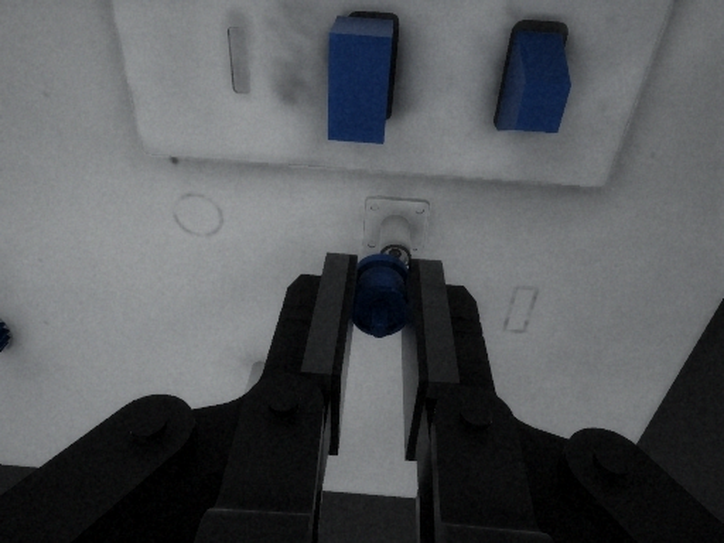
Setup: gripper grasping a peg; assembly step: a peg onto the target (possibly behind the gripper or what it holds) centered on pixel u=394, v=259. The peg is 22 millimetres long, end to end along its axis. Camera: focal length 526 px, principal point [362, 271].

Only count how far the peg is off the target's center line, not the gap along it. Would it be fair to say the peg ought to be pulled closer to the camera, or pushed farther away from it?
pushed
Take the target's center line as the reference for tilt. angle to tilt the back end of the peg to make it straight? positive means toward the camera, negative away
-7.7°
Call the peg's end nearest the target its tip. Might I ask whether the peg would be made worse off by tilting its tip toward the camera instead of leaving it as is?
No
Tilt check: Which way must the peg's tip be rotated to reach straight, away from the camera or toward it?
The tip must be rotated 7.7° toward the camera.
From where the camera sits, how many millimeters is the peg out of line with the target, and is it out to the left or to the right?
3 mm, to the left
